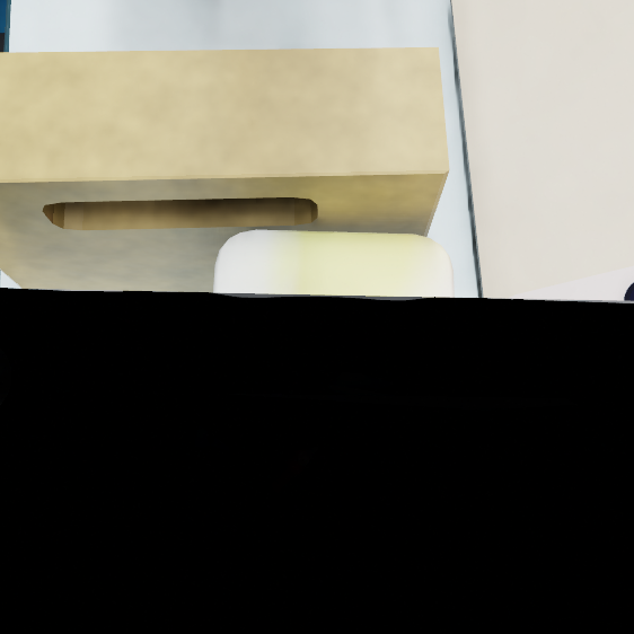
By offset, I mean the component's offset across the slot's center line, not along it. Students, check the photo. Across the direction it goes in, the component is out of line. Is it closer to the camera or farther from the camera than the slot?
Farther
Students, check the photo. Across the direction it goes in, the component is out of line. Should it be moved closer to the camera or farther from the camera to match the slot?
Closer
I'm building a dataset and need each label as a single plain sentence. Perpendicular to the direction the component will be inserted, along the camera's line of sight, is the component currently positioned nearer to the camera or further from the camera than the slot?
It is positioned further from the camera.
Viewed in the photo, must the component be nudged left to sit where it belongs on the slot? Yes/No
Yes
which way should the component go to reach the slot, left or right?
left
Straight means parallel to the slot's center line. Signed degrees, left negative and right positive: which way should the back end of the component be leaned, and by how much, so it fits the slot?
+3.1°
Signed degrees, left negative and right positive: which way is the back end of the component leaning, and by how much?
-3.1°
